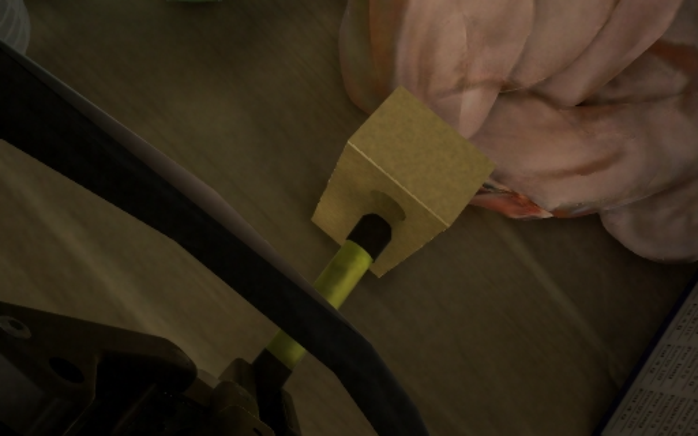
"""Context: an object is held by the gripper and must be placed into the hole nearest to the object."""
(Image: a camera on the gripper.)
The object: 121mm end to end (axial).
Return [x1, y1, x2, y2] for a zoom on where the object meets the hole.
[320, 140, 470, 290]
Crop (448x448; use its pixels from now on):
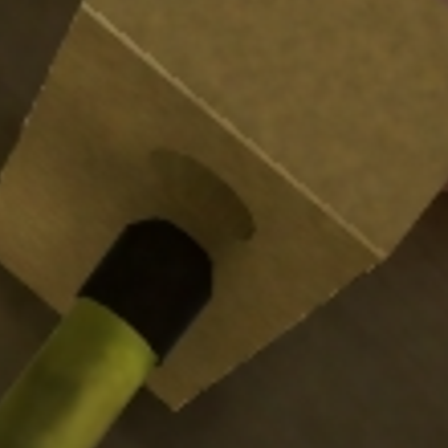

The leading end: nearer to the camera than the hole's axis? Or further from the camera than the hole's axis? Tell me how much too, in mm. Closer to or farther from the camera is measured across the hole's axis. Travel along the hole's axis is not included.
7.3 mm further

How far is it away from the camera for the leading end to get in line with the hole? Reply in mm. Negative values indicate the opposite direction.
-7.3

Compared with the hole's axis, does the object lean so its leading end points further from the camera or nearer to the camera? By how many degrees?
5 deg nearer

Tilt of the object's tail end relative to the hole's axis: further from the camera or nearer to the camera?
Further

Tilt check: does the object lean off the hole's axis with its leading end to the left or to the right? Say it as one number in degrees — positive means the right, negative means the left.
0

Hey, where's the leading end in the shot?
[184, 242]

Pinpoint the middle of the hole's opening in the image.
[202, 192]

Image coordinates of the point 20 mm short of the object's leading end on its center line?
[79, 367]

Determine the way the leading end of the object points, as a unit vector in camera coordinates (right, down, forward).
[0.63, -0.73, 0.26]

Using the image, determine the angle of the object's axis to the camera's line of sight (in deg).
73

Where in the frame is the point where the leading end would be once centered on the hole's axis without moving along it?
[185, 212]

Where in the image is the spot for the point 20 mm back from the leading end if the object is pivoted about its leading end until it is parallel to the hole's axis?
[82, 365]

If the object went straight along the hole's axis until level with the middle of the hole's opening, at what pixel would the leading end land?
[200, 223]
